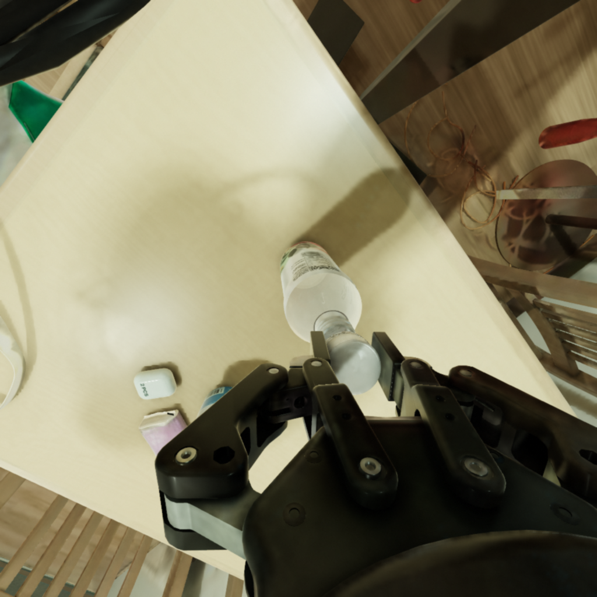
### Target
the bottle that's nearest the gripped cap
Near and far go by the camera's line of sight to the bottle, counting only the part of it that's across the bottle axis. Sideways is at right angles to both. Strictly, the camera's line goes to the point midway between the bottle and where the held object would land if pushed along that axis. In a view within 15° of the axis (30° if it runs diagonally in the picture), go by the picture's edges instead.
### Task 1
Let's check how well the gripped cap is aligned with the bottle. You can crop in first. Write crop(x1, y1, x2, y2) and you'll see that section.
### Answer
crop(280, 280, 400, 400)
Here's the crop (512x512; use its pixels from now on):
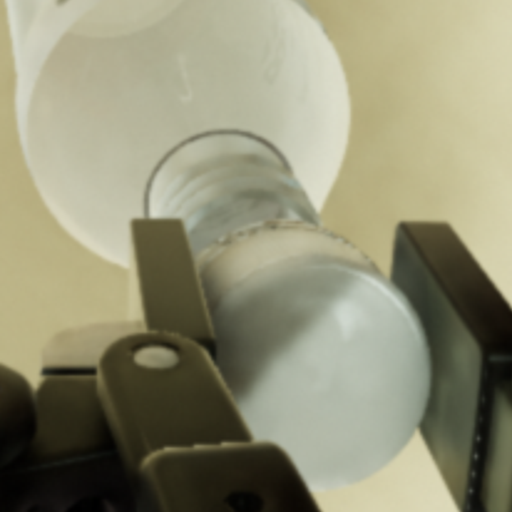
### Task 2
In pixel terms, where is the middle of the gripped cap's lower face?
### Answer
(279, 333)
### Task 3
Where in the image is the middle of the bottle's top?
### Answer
(246, 261)
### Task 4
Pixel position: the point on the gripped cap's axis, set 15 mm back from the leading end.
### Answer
(301, 358)
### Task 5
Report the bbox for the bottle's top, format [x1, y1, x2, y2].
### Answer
[168, 189, 324, 329]
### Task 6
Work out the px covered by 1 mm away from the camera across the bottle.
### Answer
5.5
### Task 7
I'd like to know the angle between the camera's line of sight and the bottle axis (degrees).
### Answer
32
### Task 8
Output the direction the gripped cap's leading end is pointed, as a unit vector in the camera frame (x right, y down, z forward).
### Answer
[-0.02, -0.01, 1.00]
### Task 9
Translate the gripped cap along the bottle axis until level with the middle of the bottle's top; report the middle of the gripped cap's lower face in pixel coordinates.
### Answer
(247, 260)
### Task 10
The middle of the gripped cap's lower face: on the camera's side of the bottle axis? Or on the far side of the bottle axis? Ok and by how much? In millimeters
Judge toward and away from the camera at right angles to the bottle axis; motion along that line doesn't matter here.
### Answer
0.1 mm to the camera's side
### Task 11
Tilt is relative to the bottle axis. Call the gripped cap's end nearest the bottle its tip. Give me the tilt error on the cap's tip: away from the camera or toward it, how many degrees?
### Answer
Away from the camera, 21°
